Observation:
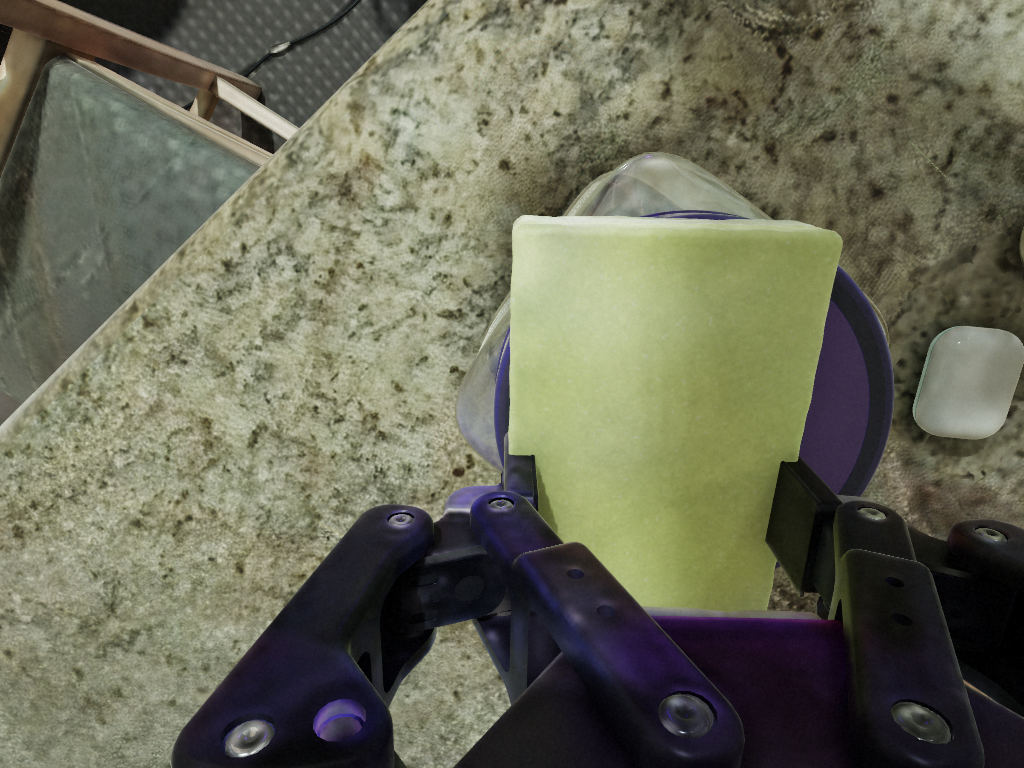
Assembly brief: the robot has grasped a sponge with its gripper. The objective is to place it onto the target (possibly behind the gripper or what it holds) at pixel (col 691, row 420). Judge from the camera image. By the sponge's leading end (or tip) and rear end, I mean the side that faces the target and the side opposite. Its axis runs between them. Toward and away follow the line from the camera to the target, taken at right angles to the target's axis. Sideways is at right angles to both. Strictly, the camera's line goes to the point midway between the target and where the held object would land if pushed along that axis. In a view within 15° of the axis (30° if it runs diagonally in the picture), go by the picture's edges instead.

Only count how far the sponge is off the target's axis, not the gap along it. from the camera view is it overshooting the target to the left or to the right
to the left

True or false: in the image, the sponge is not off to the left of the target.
False

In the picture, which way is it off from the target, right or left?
left

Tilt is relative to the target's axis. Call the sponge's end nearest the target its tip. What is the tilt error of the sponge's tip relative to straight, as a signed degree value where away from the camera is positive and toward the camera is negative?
-6°
